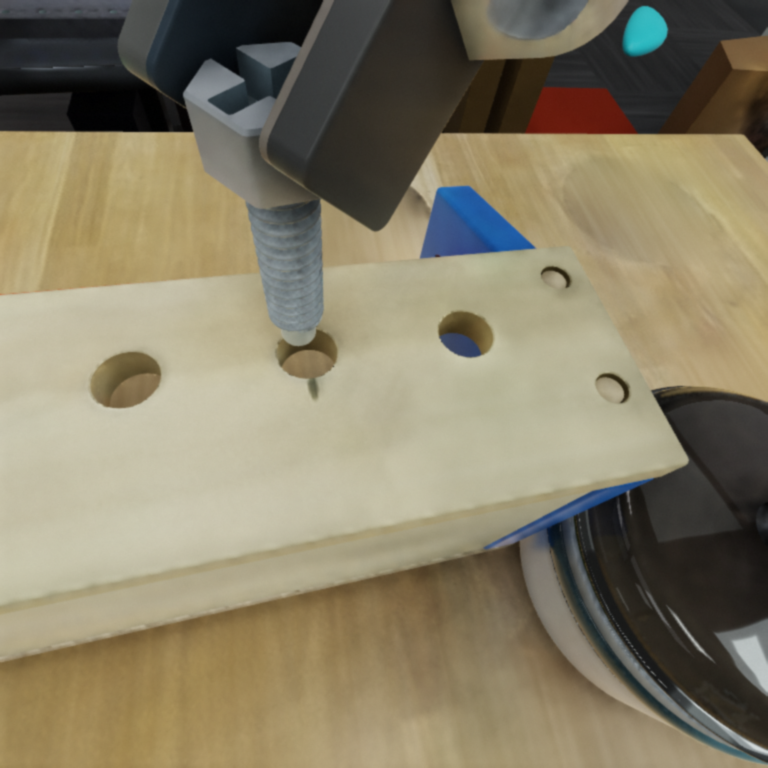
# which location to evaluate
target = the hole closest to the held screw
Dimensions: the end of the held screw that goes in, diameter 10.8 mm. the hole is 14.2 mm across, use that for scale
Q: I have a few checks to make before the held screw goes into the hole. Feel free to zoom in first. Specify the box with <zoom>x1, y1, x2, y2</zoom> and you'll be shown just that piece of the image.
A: <zoom>100, 90, 420, 410</zoom>
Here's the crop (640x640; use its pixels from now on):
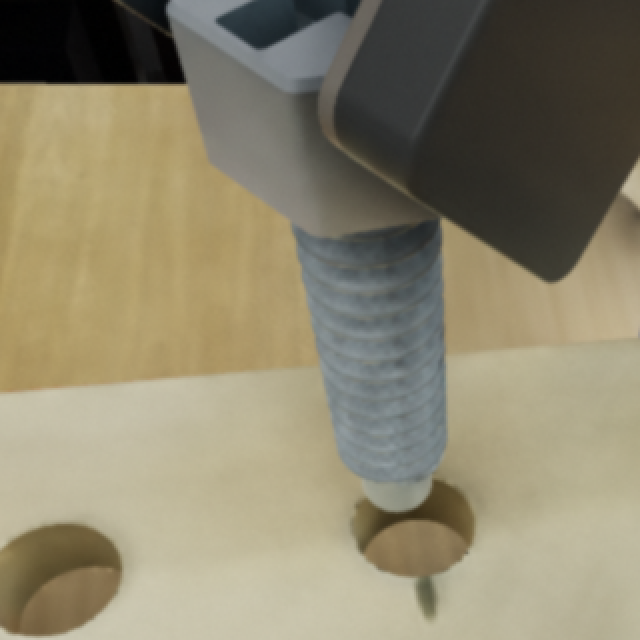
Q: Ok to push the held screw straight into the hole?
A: Not yet. Shift the held screw 1.5 mm to the right and 1.6 mm away from the viewer. Then push it straight in.
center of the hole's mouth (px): x=414, y=523
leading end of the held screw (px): x=397, y=486
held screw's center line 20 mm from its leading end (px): x=383, y=358
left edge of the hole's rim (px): x=352, y=528
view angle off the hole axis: 33°
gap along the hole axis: 10.2 mm
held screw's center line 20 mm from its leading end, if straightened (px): x=385, y=356
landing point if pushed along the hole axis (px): x=402, y=536
